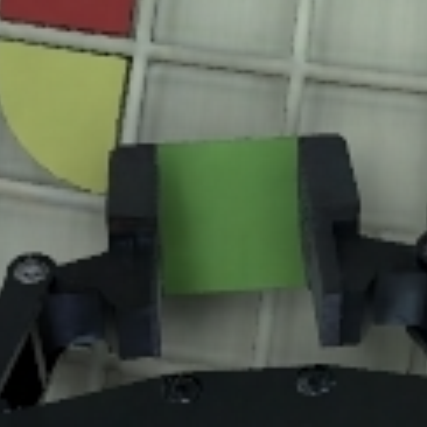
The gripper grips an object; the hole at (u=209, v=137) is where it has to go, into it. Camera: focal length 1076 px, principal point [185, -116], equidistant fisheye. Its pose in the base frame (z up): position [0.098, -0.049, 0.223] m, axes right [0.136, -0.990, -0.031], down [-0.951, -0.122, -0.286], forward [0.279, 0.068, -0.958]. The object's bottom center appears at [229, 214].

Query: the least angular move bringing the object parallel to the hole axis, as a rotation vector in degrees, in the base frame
[-2, 5, 0]
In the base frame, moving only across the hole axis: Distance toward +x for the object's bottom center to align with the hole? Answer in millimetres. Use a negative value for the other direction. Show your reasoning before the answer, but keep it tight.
Move to the right ≈ -3.5 mm, along [0.14, -0.99, 0.00]
Move toward the bottom of the picture ≈ -13.9 mm, along [-0.99, -0.14, 0.00]
x: -3.5 × 0.14 + -13.9 × -0.99 = 13.3 mm
=> +13.3
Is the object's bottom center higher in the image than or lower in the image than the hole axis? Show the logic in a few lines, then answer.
Bottom at [229, 214], hole at [209, 137]
Gap along the axis ≈ 12.6 mm
Pushed straight in, it lands at [228, 213]
Its miss has a component of 75.4 px toward the bottom of the picture
Scale that way ≈ 5.41 px/mm
Offset = 75.4 / 5.41 = 13.9 mm
=> lower
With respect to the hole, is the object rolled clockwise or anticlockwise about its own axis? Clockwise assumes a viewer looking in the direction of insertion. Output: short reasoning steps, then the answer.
Across its bottom, its midline runs from [153, 218] to [304, 209]
Matched to the hole, that would run from [154, 204] to [303, 223]
So it's rolled about 11° anticlockwise
=> anticlockwise
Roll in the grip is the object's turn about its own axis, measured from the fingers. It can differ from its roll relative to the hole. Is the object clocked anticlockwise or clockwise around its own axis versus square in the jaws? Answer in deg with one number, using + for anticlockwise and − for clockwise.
0
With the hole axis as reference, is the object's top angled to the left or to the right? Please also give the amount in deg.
Can't tell exactly from this view: somewhere between 23 deg left and 19 deg right. A closer look or another angle would help.
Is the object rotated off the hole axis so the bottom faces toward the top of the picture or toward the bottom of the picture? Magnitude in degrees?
Unclear from this view: probably between 40 deg up and 1 deg down. I'd look again from closer, or from another side.
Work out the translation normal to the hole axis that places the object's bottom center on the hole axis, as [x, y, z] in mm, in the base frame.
[13.3, 5.3, 0.0]
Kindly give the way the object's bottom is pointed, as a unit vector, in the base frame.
[0.09, 0.04, -1.00]
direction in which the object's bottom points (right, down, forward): [0.01, 0.20, 0.98]
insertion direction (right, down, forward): [0.03, 0.29, 0.96]
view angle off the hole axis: 3 deg
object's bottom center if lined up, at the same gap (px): [208, 133]
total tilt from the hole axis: 5 deg
